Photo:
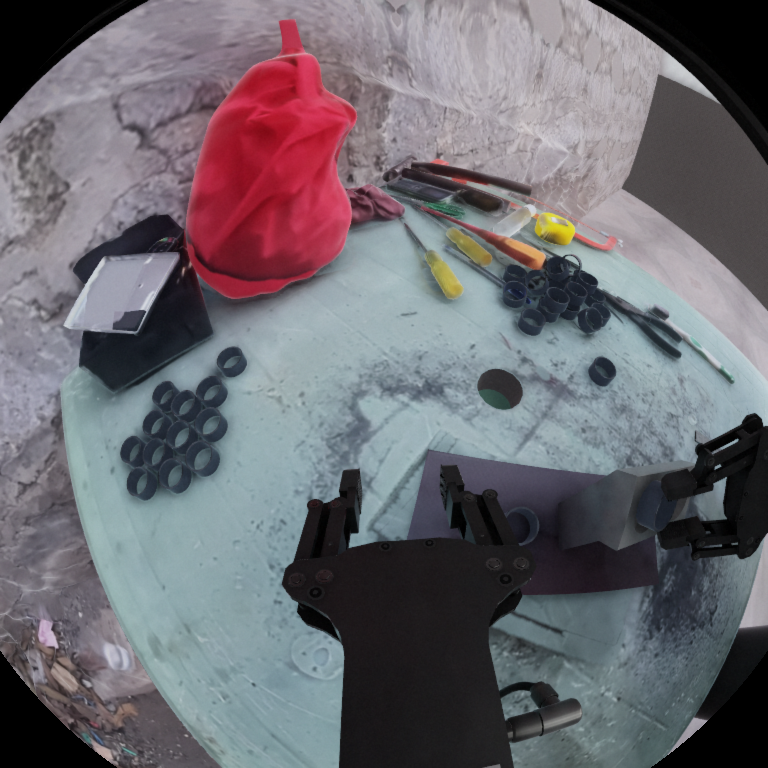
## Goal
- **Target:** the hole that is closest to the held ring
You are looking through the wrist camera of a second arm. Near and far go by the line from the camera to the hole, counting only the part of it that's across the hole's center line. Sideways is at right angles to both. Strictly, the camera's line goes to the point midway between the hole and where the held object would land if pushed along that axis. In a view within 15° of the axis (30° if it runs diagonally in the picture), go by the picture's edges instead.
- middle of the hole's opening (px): (649,509)
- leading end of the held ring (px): (649,502)
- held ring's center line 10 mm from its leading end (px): (661,507)
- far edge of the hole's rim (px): (658,513)
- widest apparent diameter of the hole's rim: 51 px
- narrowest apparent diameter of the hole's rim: 20 px
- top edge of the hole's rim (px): (658,485)
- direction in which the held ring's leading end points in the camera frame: [-0.19, -0.05, 0.98]

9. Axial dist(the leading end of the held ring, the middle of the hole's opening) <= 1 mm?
yes
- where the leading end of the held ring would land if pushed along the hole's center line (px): (649,502)

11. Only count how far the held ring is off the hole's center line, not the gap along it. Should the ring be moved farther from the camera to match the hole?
Yes

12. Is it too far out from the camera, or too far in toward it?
Too far in toward the camera, 4.2 mm.
